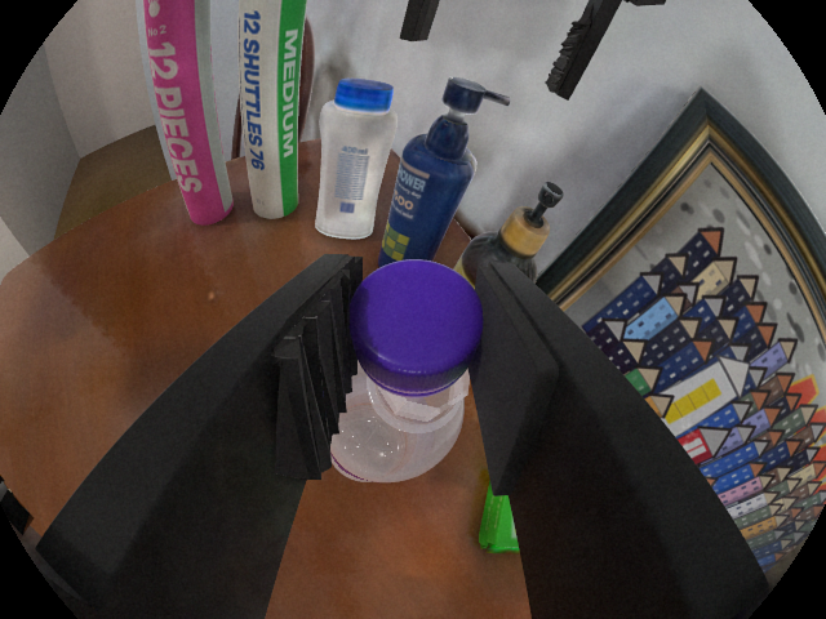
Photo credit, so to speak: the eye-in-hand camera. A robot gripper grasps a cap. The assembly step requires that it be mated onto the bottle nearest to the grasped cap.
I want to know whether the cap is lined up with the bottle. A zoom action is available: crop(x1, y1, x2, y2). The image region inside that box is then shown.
crop(280, 230, 510, 460)
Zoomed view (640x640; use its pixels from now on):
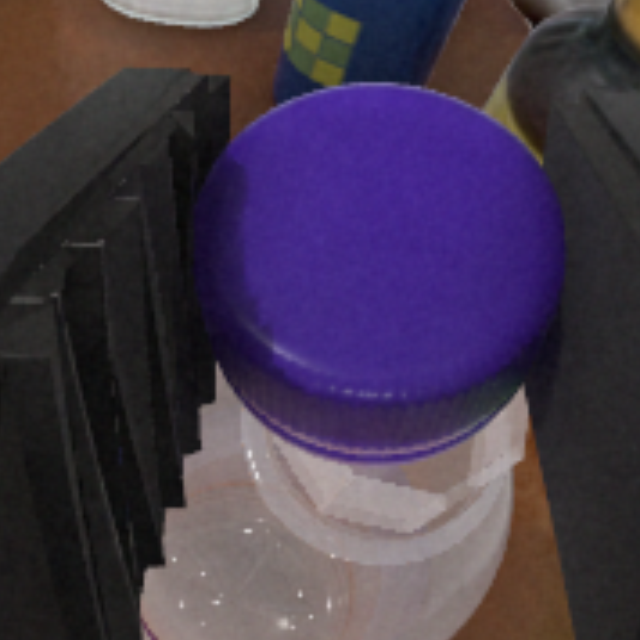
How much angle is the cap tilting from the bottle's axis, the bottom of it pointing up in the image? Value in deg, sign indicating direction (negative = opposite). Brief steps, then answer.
Bottom at (374, 314)
10 mm back along its center line: (378, 260)
If it were straight, that would be at (402, 265)
The difference has a component of 3.7 px up in the image
At about 10.64 px/mm, that's 3.7 / 10.64 = 0.3 mm
Its tail end leans asin(0.3 / 10) = 2° that way, so its bottom points down in the image
Answer: -2
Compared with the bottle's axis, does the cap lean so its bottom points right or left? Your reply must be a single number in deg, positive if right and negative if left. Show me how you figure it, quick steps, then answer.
Bottom at (374, 314)
10 mm back along its center line: (378, 260)
If it were straight, that would be at (402, 265)
The difference has a component of 23.4 px left
At about 11.83 px/mm, that's 23.4 / 11.83 = 2.0 mm
Its tail end leans asin(2.0 / 10) = 12° that way, so its bottom points right
Answer: 12
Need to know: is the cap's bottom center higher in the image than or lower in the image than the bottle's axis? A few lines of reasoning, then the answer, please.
Bottom at (374, 314), bottle at (416, 384)
Gap along the axis ≈ 3.9 mm
Pushed straight on, it lands at (364, 331)
Its miss has a component of 49.1 px up in the image
Scale that way ≈ 9.62 px/mm
Offset = 49.1 / 9.62 = 5.1 mm
Answer: Higher
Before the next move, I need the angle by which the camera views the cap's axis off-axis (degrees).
27°
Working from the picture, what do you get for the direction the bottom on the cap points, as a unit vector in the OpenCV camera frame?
[-0.03, 0.54, 0.84]
